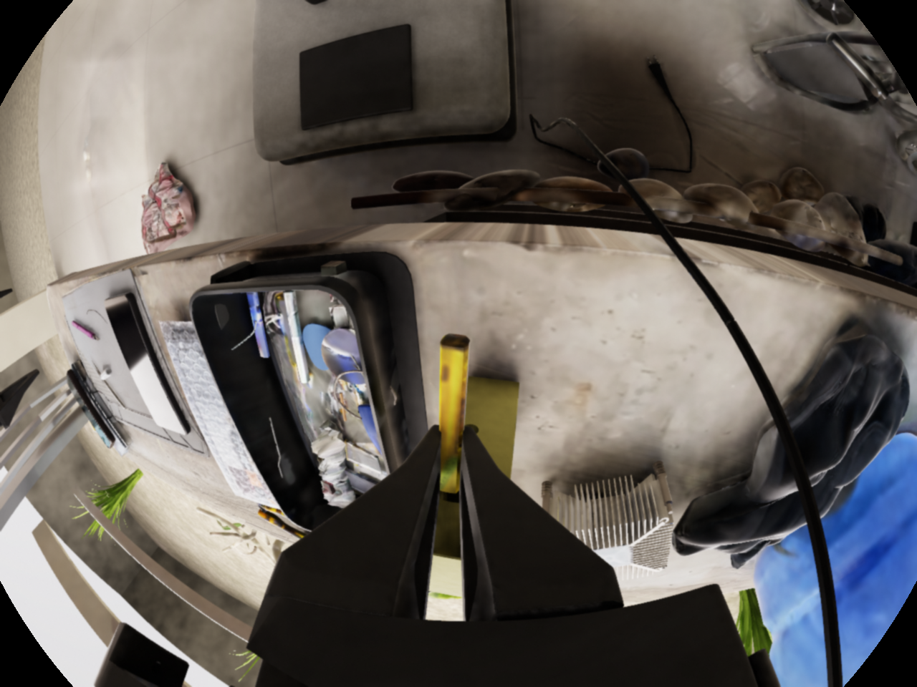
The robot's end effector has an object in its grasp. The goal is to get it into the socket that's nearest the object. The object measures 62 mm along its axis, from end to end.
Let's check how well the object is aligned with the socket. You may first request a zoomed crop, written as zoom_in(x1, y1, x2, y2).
zoom_in(400, 430, 500, 530)
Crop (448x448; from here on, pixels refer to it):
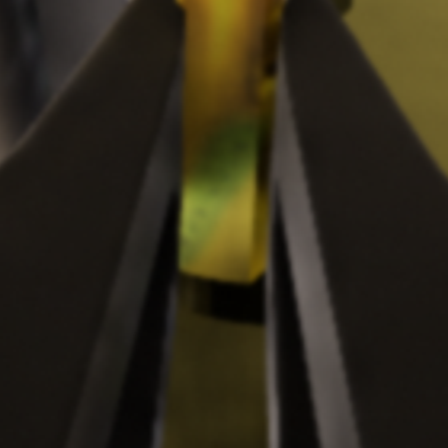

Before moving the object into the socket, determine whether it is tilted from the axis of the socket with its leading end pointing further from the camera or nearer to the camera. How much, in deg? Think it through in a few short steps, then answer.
If it were straight, the object would be seen about 39° from end-on
It's seen about 38° from end-on
Its back end leans 39 - 38 = 1° nearer to the camera, so its leading end points further from the camera
So: 1° further

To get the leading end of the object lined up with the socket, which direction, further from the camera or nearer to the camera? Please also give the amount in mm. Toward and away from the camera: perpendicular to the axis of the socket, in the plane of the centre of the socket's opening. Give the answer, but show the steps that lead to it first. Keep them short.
Leading end at (222, 256), socket at (240, 286)
Gap along the axis ≈ 2.0 mm
Pushed straight in, it lands at (222, 271)
Its miss has a component of 15.1 px further from the camera
Scale that way ≈ 9.28 px/mm
Offset = 15.1 / 9.28 = 1.6 mm
So: 1.6 mm nearer

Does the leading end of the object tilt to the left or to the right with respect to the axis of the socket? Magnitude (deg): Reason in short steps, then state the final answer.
Leading end at (222, 256)
20 mm back along its center line: (228, 91)
If it were straight, that would be at (226, 87)
The difference has a component of 2.3 px to the right
At about 13.61 px/mm, that's 2.3 / 13.61 = 0.2 mm
Its back end leans asin(0.2 / 20) = 1° that way, so its leading end points to the left
So: 1° left

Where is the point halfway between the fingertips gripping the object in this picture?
(231, 42)

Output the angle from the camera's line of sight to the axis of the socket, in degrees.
38

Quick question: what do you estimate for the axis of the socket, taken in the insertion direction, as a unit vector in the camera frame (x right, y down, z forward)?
[-0.03, 0.88, 0.47]

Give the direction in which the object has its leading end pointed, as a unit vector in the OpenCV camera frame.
[-0.04, 0.87, 0.48]
